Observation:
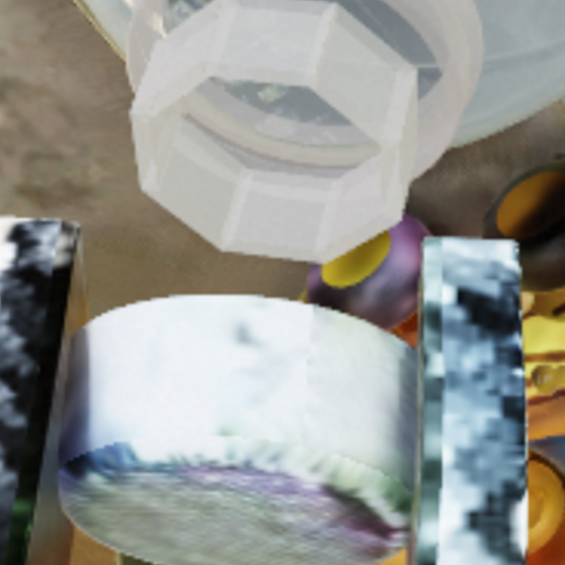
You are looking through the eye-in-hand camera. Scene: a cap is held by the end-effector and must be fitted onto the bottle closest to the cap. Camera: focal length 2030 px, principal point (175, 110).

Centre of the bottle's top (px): (266, 166)
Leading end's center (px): (248, 377)
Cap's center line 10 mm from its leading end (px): (237, 510)
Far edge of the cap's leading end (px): (220, 445)
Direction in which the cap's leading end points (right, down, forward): [0.10, -0.85, 0.52]
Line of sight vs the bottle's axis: 48°
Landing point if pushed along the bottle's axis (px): (289, 230)
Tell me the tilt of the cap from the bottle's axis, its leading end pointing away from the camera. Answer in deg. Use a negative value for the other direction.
-12
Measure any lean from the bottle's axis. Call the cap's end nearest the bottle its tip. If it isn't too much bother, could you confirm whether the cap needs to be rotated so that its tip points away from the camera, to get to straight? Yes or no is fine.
Yes
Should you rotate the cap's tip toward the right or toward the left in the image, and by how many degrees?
Toward the right, 10°
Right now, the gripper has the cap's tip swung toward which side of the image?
Left
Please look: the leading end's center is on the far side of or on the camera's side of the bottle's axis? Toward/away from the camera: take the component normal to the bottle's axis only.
Far side
